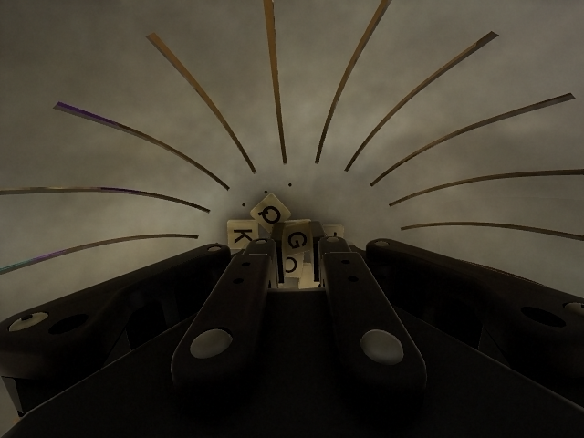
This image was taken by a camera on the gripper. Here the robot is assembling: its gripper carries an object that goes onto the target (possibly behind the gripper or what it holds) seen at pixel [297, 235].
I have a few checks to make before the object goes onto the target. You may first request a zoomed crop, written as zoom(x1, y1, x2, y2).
zoom(260, 180, 360, 280)
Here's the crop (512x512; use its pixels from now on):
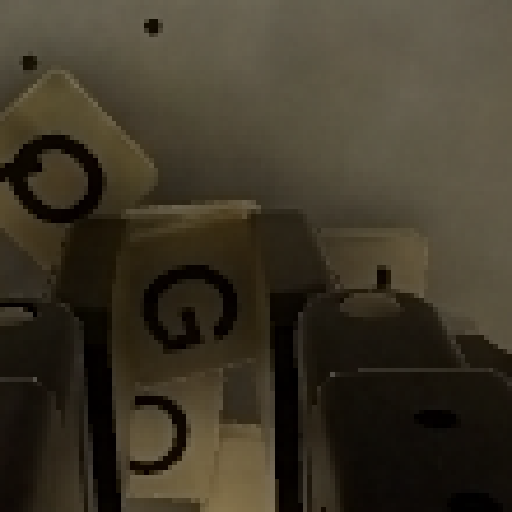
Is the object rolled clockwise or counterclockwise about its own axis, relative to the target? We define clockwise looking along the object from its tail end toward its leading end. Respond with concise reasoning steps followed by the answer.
Across its leading end, its midline runs from (117, 309) to (263, 273)
Matched to the target, that would run from (115, 295) to (266, 287)
So it's rolled about 12° counterclockwise
Answer: Counterclockwise
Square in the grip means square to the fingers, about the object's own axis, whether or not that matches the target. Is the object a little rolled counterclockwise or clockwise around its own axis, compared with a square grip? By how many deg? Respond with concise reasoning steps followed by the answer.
Across its leading end, its midline runs from (117, 309) to (263, 273)
Square in the fingers, that would run from (115, 293) to (266, 289)
So it's rolled about 13° counterclockwise
Answer: Counterclockwise, 13 degrees
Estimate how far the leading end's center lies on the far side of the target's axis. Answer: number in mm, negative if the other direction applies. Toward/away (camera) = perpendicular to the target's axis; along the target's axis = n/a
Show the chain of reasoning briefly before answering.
Leading end at (190, 291), target at (192, 284)
Gap along the axis ≈ 1.3 mm
Pushed straight on, it lands at (189, 288)
Its miss has a component of 2.6 px away from the camera
Scale that way ≈ 7.55 px/mm
Offset = 2.6 / 7.55 = 0.3 mm
Answer: 0.3
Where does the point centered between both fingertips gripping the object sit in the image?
(190, 292)
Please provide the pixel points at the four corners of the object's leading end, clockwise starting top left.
(96, 240), (245, 202), (281, 341), (138, 376)
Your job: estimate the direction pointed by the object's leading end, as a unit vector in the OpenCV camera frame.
[0.01, -0.27, 0.96]
